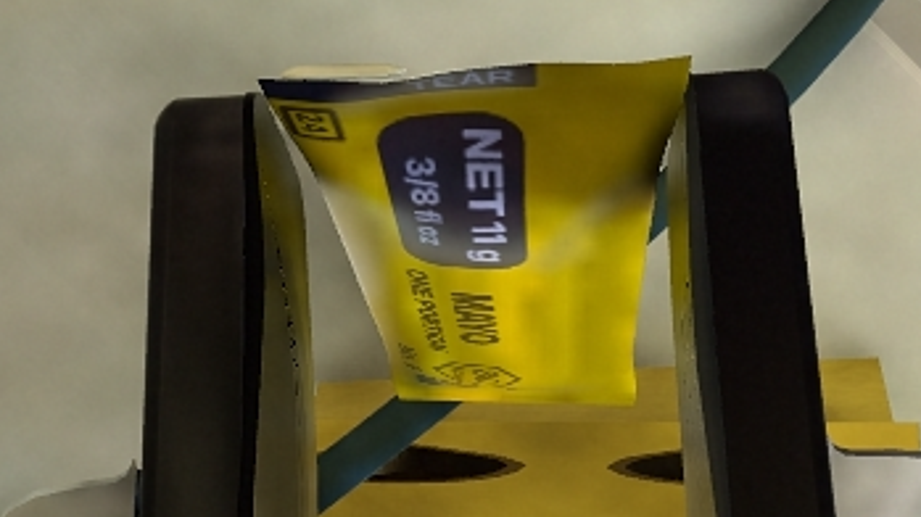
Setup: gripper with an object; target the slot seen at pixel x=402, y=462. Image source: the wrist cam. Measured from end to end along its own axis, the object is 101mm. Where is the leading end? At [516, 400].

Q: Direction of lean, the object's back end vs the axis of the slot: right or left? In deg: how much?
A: 6° right
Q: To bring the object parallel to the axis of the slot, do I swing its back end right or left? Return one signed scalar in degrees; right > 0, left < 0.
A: -6
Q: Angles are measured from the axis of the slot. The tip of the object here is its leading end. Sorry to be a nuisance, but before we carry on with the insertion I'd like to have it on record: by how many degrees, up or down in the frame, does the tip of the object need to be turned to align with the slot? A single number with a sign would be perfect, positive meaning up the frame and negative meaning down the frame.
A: -4°
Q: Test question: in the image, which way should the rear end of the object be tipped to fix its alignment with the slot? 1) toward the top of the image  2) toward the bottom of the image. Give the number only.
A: 1
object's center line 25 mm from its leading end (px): [509, 348]
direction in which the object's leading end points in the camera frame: [0.03, 0.32, 0.95]
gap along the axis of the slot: 29.5 mm
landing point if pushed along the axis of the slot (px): [544, 461]
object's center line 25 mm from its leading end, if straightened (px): [484, 335]
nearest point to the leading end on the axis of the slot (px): [354, 403]
